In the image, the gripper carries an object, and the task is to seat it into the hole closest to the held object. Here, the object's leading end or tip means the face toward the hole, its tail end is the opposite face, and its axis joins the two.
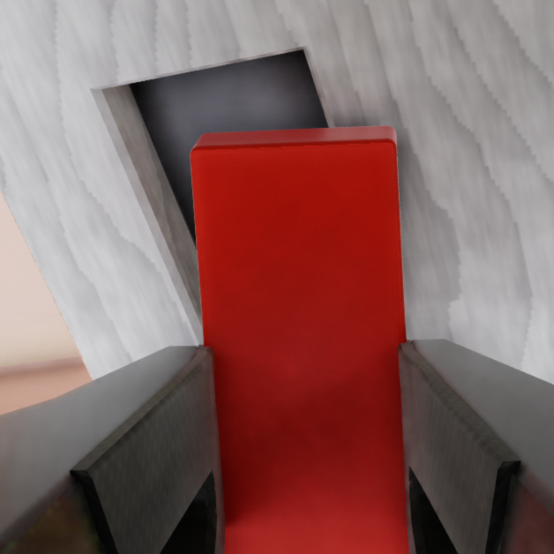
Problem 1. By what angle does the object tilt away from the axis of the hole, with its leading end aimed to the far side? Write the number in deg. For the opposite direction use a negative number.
23
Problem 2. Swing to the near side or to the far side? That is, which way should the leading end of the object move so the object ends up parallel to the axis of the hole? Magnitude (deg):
near side, 23 degrees
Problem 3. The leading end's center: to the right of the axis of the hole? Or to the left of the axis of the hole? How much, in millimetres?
right, 5.9 mm
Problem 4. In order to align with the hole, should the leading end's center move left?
yes
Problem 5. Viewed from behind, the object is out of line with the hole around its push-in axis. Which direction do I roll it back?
Counterclockwise
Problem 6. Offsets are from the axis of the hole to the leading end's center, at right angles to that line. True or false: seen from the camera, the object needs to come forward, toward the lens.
True
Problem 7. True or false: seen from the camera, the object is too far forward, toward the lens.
False
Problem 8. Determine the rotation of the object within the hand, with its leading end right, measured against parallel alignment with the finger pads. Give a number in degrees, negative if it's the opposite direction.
3
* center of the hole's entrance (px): (264, 248)
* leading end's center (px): (309, 340)
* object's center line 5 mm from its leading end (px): (306, 359)
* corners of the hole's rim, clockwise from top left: (94, 90), (305, 49), (415, 388), (230, 409)
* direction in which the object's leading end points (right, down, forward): [0.13, -0.15, 0.98]
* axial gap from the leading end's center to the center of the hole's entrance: 11.7 mm
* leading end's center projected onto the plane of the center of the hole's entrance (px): (318, 262)
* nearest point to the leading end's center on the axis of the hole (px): (251, 325)
